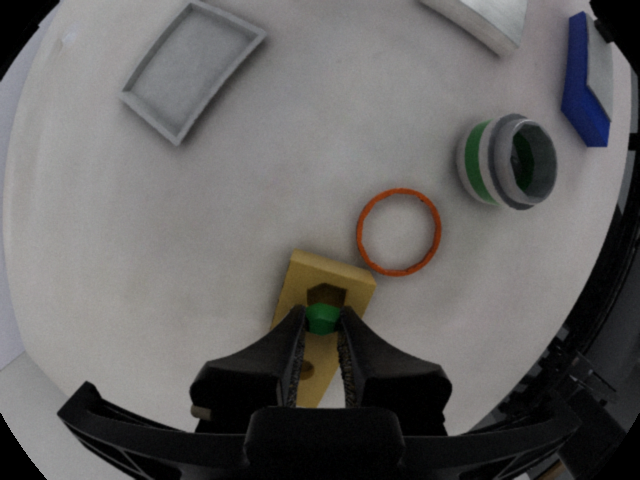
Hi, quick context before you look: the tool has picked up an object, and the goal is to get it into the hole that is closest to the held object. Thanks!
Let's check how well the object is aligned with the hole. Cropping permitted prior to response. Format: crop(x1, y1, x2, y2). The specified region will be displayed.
crop(260, 260, 360, 360)
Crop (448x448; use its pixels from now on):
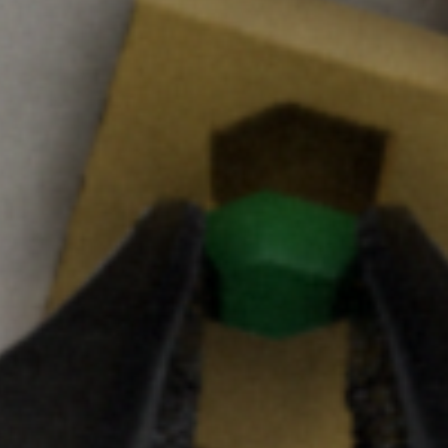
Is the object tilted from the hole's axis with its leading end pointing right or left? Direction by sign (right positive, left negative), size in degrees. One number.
+1
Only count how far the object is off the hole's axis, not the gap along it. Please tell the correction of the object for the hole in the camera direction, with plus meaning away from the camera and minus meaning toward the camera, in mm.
-6 mm
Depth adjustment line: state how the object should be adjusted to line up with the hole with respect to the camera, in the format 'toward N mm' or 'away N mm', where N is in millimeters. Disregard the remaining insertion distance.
toward 6 mm
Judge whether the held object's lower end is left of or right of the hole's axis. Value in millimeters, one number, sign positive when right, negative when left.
-2
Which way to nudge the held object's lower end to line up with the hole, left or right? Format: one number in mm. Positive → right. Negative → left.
+2
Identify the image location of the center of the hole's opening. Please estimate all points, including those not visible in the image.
(296, 184)
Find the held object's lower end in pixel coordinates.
(276, 241)
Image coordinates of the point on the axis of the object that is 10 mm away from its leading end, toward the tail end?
(275, 286)
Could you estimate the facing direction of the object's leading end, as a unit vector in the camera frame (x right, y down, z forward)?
[0.01, -0.22, 0.97]
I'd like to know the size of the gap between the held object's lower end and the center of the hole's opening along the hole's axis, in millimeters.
4
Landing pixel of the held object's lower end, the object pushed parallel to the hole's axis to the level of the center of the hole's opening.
(275, 226)
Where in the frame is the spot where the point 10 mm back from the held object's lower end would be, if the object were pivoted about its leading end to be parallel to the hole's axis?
(276, 288)
